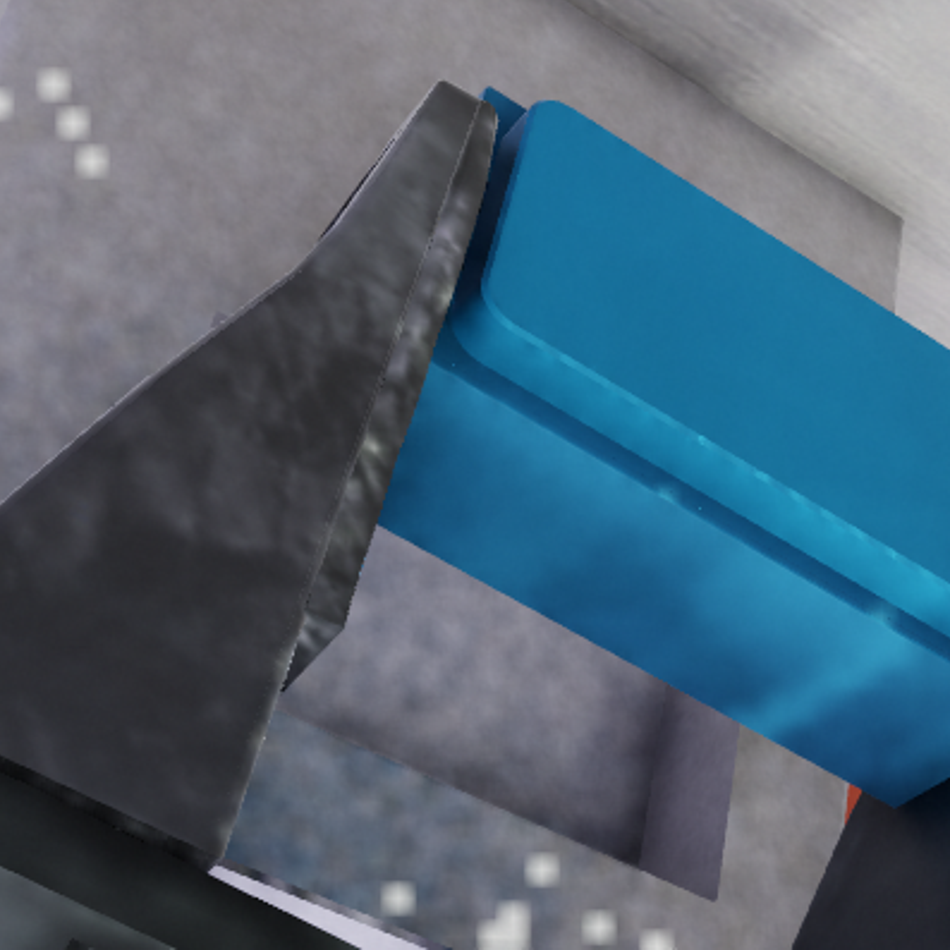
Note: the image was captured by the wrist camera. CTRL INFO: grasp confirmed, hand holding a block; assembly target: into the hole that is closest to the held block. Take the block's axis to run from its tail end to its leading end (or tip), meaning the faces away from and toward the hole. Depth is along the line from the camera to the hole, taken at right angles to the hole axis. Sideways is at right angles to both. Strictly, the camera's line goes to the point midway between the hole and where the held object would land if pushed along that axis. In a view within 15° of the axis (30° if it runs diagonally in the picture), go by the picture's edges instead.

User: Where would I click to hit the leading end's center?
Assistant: (639, 514)

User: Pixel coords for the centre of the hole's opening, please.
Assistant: (471, 612)

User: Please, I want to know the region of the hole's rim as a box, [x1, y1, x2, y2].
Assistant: [112, 309, 757, 903]

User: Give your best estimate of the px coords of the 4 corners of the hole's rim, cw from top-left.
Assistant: (216, 309), (757, 593), (716, 903), (112, 637)

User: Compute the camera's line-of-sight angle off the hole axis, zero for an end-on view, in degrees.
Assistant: 38°

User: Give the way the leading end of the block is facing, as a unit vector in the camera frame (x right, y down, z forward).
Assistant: [-0.54, 0.50, 0.68]

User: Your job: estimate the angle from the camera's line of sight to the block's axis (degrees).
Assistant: 48°

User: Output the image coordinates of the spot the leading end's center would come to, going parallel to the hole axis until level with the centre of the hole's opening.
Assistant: (485, 599)

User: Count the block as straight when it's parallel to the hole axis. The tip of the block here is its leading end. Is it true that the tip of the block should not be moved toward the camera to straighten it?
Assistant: Yes

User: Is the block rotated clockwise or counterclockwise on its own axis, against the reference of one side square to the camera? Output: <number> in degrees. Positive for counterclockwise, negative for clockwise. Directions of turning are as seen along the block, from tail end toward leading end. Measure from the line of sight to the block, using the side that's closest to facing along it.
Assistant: 29

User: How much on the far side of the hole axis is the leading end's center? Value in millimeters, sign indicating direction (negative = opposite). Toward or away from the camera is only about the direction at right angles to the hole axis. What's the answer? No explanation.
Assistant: 2.3

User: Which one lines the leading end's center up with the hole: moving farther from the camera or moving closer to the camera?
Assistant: Closer

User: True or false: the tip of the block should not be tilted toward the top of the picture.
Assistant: False

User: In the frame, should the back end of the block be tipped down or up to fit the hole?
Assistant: down

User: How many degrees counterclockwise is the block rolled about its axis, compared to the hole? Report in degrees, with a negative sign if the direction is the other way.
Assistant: -6

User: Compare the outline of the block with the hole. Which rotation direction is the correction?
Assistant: Counterclockwise

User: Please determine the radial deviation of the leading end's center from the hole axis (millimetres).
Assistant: 2.4 mm
